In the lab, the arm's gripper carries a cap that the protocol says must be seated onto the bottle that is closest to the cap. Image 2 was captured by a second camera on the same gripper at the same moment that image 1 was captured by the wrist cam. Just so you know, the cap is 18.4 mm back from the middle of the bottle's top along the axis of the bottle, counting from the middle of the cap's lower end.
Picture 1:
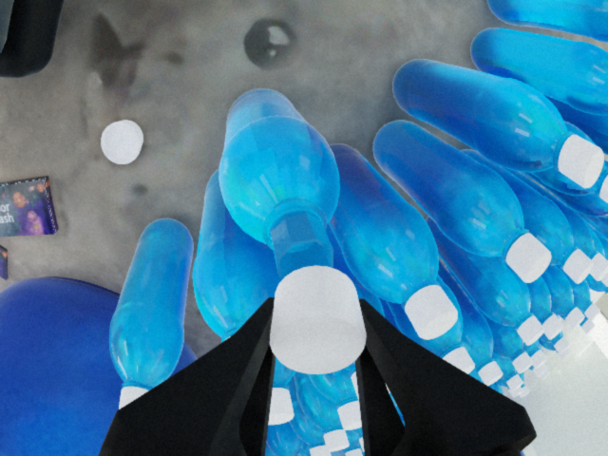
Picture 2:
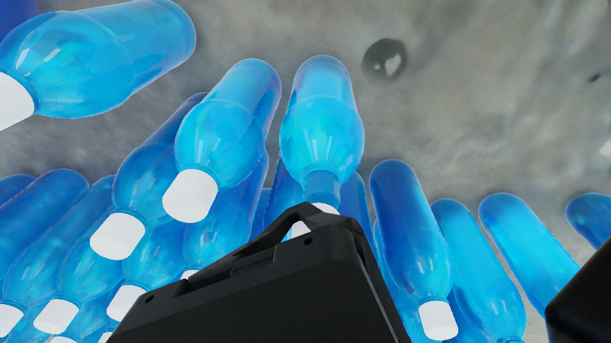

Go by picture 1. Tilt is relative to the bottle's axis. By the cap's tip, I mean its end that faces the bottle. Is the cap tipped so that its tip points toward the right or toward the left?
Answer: Its tip points toward the right.

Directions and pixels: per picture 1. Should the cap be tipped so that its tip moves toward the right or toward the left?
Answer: Its tip should move toward the left.

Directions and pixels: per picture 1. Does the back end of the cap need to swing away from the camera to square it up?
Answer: Yes

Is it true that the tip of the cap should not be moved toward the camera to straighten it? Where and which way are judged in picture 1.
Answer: No

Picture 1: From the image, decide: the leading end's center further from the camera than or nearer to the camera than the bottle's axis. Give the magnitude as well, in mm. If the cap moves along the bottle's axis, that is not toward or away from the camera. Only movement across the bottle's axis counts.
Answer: Further, 2.3 mm
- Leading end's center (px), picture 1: [315, 299]
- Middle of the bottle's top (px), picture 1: [305, 263]
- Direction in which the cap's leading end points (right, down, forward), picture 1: [0.00, -0.44, 0.90]
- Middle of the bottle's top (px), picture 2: [321, 203]
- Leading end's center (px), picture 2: [317, 225]
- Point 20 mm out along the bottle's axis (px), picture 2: [321, 226]
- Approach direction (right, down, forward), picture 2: [0.05, -0.58, 0.81]
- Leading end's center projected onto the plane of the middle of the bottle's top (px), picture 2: [317, 204]
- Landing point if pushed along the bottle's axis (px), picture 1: [305, 267]
